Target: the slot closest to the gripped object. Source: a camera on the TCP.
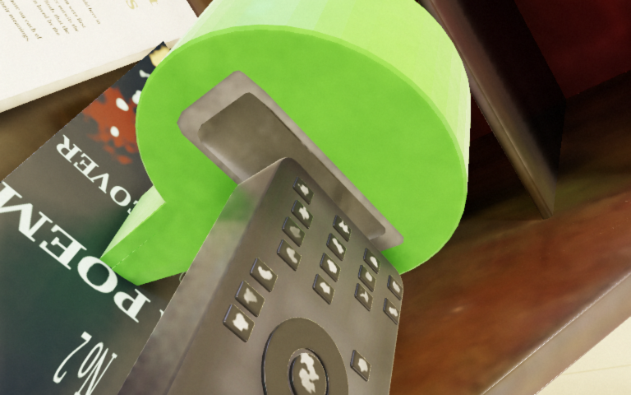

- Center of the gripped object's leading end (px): (323, 230)
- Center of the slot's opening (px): (293, 184)
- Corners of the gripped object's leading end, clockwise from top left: (239, 185), (292, 152), (403, 273), (347, 293)
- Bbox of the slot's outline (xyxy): [190, 88, 389, 256]
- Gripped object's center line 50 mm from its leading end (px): (276, 373)
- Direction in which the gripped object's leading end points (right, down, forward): [0.23, -0.63, 0.74]
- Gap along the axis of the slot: 2 mm
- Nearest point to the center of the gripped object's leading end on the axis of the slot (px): (290, 189)
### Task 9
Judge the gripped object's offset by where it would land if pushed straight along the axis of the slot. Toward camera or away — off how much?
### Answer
13 mm away from the camera.
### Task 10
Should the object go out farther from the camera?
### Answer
No
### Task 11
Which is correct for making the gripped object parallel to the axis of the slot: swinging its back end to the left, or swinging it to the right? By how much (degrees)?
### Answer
Right, 1 deg
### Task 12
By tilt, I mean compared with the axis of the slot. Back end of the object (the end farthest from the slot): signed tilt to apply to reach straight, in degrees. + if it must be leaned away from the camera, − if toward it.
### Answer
5°
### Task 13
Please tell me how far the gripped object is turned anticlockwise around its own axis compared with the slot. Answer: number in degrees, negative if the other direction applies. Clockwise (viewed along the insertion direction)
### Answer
0
